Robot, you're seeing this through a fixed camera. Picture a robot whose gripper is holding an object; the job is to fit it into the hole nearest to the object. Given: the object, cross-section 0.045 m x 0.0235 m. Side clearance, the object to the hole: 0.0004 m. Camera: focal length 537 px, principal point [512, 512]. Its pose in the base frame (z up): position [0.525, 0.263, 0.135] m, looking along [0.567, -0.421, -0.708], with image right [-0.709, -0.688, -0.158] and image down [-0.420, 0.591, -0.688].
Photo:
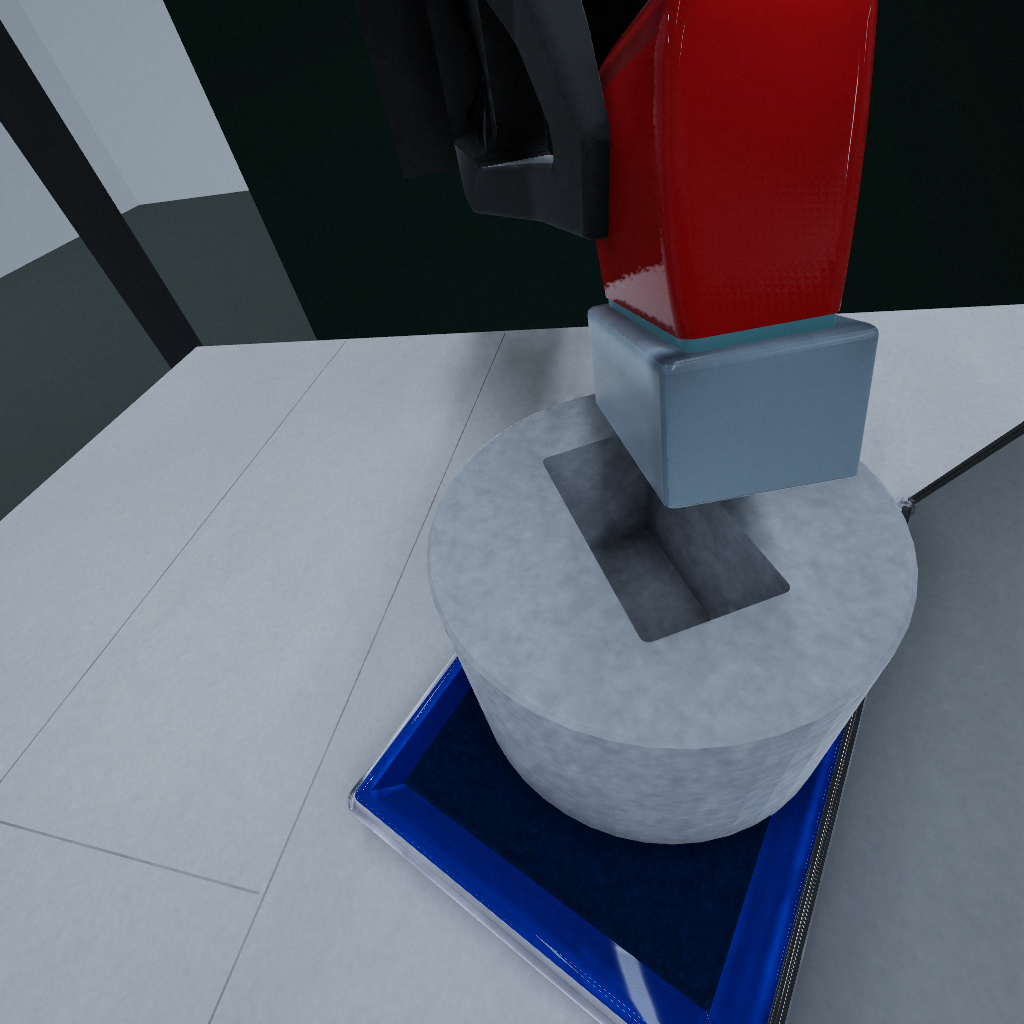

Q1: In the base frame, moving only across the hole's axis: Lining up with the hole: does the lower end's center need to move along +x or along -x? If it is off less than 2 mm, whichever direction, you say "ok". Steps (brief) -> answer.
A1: Move right ≈ -6.9 mm, along [-0.86, -0.50, 0.00]
Move farther from the camera ≈ -3.8 mm, along [0.50, -0.86, 0.00]
x: -6.9 × -0.86 + -3.8 × 0.5 = 4.0 mm
Final answer: +x

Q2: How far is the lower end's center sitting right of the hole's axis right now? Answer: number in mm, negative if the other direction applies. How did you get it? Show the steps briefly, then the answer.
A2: Lower end at [696, 430], hole at [647, 514]
Gap along the axis ≈ 15.9 mm
Pushed straight in, it lands at [689, 501]
Its miss has a component of 40.5 px right
Scale that way ≈ 5.87 px/mm
Offset = 40.5 / 5.87 = 6.9 mm
Final answer: 6.9

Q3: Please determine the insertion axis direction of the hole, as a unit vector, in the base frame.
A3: [0.00, 0.00, -1.00]

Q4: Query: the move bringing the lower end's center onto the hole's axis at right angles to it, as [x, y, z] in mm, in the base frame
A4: [4.1, 6.8, 0.0]

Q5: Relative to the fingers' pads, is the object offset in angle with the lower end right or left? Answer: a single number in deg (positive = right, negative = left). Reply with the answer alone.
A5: 0

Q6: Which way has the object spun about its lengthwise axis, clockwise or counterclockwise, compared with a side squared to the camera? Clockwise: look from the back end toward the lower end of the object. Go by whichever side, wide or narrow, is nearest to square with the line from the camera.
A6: counterclockwise

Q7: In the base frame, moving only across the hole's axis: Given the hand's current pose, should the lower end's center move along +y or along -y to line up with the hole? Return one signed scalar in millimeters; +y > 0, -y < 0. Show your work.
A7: Move right ≈ -6.9 mm, along [-0.86, -0.50, 0.00]
Move farther from the camera ≈ -3.8 mm, along [0.50, -0.86, 0.00]
y: -6.9 × -0.5 + -3.8 × -0.86 = 6.7 mm
Final answer: 6.7

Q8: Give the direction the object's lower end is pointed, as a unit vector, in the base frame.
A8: [-0.21, 0.20, -0.96]

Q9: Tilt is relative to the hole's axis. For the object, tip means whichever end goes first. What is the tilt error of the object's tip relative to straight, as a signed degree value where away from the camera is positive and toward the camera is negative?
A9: -16°

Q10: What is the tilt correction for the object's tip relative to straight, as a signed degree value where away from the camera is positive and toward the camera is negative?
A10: +16°

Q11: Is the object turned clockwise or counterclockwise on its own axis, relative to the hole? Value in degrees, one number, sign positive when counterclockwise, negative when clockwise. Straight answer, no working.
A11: -11

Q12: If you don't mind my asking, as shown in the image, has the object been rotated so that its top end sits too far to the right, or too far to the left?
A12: Its top end sits 5° too far to the left.

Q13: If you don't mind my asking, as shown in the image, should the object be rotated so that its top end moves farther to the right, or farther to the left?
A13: Its top end should move 5° farther to the right.

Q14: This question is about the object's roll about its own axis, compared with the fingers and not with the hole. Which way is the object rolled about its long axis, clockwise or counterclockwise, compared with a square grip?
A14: counterclockwise

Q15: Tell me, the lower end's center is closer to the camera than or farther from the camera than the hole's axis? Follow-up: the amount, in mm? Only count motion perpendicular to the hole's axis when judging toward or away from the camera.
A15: farther, 3.8 mm

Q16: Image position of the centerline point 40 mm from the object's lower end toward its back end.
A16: [695, 123]

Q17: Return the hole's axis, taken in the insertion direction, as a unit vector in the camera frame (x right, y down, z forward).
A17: [0.16, 0.69, 0.71]

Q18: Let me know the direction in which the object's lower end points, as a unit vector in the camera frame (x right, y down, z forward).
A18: [0.17, 0.86, 0.48]

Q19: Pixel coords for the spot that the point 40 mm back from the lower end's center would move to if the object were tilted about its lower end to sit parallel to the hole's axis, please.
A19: [729, 125]
